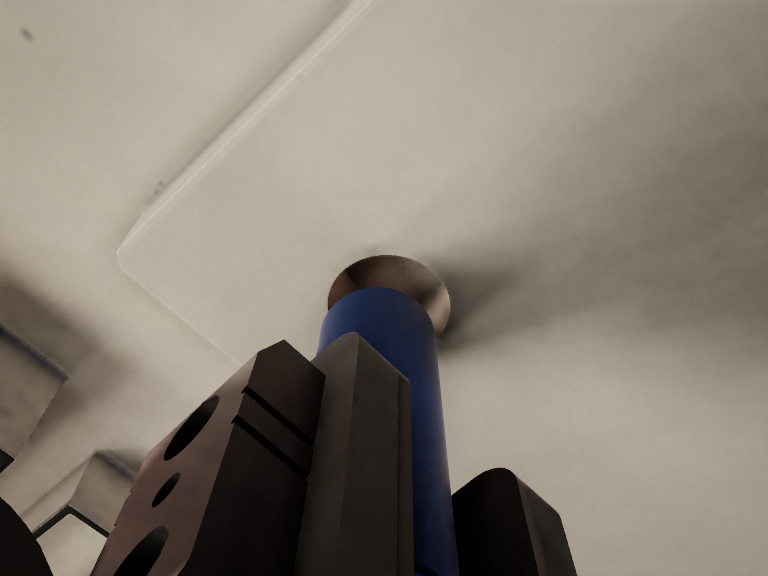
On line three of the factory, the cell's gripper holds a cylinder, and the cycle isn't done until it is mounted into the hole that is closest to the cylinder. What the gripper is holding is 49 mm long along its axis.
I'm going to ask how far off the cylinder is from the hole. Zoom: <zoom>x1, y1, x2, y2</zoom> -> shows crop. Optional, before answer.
<zoom>280, 150, 550, 420</zoom>
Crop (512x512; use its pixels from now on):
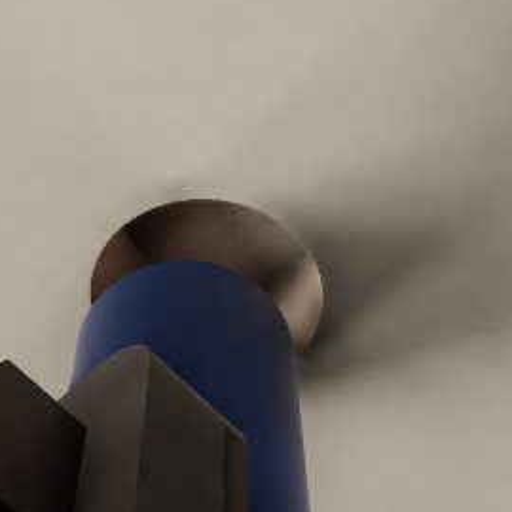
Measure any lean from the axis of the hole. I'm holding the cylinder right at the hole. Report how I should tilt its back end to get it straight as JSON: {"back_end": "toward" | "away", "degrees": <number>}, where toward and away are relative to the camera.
{"back_end": "away", "degrees": 9}
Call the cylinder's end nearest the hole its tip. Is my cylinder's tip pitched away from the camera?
Yes.
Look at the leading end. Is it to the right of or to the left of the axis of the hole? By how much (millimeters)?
Left, 1 mm
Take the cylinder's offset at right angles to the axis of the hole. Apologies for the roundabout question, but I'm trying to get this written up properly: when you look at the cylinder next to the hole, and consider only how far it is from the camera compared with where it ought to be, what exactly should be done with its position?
Move it closer to the camera
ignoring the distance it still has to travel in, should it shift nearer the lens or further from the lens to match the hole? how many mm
nearer the lens, 2 mm
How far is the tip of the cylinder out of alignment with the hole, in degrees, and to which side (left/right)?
6 degrees, left
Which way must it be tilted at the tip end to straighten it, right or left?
right
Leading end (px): (184, 358)
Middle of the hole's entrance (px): (205, 299)
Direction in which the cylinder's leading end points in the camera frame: [0.00, -0.43, 0.90]
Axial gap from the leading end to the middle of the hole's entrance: 5 mm
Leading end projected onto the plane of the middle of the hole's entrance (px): (193, 319)
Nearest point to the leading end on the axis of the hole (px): (196, 338)
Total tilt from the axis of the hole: 11°
